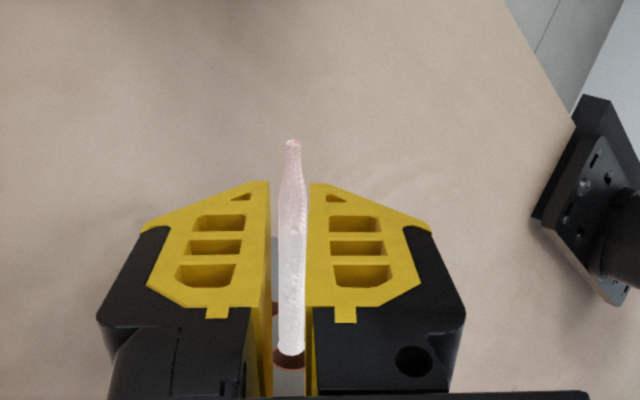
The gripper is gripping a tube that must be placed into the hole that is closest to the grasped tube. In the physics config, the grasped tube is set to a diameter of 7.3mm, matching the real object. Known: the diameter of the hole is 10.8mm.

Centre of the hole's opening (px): (290, 357)
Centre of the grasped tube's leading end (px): (291, 345)
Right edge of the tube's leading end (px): (305, 346)
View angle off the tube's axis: 46°
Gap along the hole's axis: 5.1 mm
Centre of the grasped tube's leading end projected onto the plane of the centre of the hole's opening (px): (289, 362)
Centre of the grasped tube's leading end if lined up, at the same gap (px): (292, 341)
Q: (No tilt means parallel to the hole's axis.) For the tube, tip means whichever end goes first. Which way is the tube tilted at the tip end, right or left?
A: Right
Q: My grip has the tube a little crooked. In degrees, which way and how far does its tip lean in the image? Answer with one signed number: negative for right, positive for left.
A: -4°
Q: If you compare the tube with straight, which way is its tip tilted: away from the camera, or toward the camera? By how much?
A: Away from the camera, 11 degrees
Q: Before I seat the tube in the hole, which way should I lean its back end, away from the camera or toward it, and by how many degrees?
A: Away from the camera, by 11 degrees.
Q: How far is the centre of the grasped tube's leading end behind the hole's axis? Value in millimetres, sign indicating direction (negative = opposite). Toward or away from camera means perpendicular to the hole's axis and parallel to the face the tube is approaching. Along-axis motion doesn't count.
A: -2.1
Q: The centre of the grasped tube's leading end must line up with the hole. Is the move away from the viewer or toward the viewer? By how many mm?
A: Away, 2.1 mm
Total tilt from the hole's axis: 12°
